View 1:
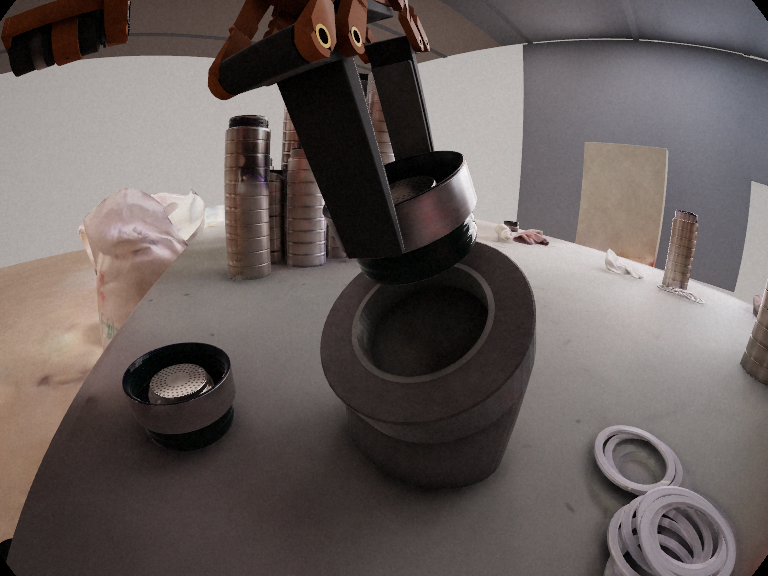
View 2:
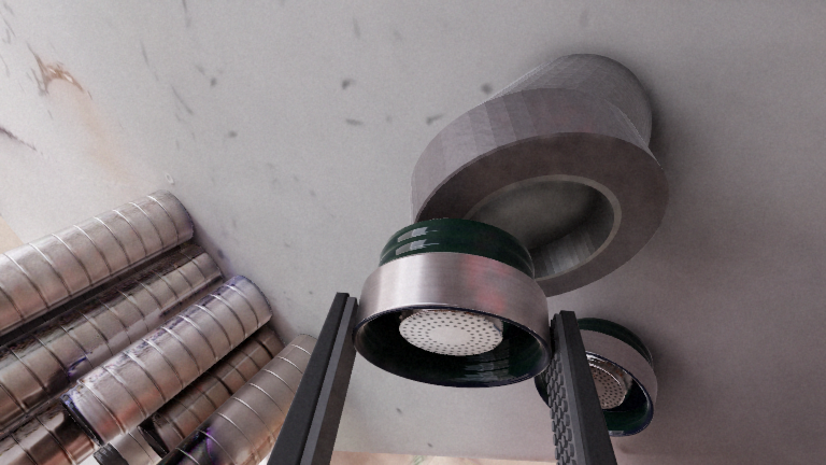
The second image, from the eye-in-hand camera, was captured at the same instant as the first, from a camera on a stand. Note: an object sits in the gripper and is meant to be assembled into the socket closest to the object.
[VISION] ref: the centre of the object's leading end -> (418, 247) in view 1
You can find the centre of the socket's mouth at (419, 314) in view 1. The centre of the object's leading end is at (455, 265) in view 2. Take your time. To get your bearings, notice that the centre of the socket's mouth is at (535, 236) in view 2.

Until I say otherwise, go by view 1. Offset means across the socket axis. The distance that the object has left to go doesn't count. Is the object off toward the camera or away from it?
away
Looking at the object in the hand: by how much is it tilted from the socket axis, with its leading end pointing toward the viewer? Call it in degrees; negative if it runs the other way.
10
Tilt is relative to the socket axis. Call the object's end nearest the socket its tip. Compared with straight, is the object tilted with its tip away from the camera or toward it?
It's tilted with its tip toward the camera.
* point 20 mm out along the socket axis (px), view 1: (404, 284)
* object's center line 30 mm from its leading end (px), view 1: (396, 193)
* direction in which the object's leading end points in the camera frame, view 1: [0.37, 0.76, 0.54]
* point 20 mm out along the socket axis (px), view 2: (547, 277)
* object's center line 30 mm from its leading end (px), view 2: (449, 335)
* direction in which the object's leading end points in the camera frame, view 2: [0.12, -0.79, 0.61]
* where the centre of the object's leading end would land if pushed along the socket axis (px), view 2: (452, 246)
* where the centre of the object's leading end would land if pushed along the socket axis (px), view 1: (424, 260)
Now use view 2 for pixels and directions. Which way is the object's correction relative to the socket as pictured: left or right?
Right
